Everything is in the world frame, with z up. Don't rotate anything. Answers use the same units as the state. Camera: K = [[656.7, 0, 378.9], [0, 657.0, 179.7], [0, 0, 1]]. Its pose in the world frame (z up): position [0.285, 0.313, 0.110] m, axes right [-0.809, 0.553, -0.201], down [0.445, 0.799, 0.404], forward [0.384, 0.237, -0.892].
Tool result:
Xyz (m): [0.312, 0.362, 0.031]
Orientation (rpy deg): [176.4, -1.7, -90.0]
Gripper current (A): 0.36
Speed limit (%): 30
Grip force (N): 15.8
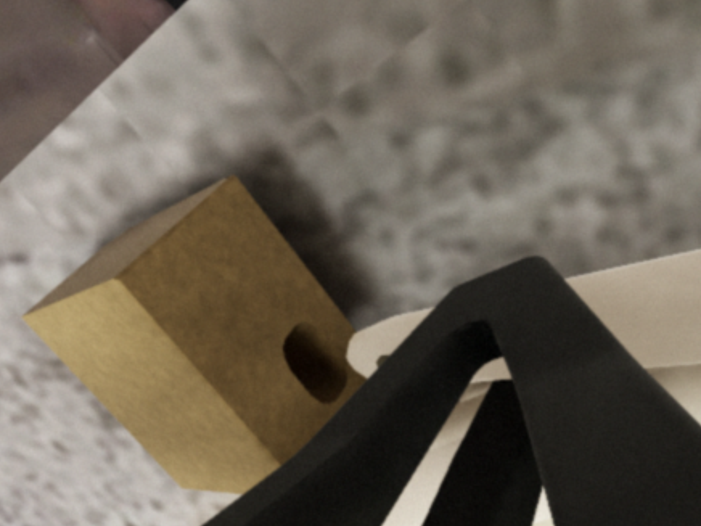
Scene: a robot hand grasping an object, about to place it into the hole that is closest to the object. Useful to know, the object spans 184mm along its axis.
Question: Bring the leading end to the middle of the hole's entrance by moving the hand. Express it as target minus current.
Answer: [0.005, -0.003, 0.002]
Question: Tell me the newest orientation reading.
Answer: [176.4, -1.7, -90.0]
